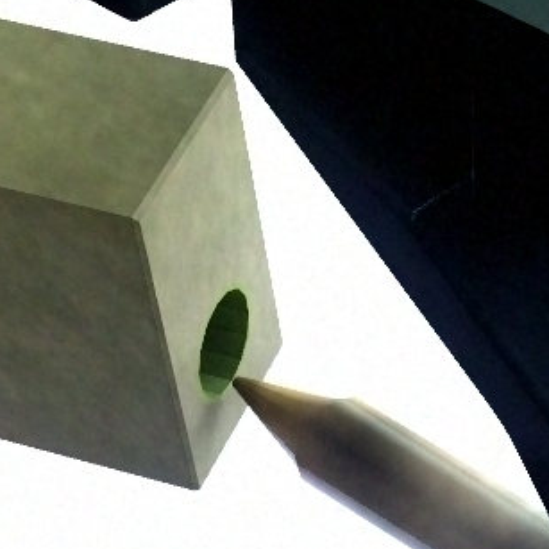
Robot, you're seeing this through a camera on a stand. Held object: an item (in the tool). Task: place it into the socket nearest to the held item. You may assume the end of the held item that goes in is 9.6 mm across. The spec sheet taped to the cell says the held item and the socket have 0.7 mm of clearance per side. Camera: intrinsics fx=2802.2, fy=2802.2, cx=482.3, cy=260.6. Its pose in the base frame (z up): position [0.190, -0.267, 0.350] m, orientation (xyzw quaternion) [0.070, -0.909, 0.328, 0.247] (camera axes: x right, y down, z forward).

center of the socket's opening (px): (224, 343)
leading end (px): (236, 381)
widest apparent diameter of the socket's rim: 111 px
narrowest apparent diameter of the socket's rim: 42 px
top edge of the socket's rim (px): (238, 288)
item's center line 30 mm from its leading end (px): (463, 521)
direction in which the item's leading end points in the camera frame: [-0.74, -0.41, 0.53]
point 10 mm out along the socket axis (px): (318, 366)
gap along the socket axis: 1.2 mm
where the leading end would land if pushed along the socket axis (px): (225, 378)

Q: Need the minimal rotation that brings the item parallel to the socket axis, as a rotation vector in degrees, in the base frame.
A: [10, -4, 17]

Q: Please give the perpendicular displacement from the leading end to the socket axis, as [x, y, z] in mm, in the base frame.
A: [1.9, -1.3, 3.6]

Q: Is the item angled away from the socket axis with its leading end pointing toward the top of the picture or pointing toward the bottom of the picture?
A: up

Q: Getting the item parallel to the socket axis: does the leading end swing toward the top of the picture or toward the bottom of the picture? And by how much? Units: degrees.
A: down, 14°

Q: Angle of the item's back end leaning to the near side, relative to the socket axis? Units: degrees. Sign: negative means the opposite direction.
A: 15

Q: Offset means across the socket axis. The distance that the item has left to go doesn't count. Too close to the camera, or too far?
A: Too far.

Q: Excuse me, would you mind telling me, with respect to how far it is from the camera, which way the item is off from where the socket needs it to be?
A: Too far from the camera
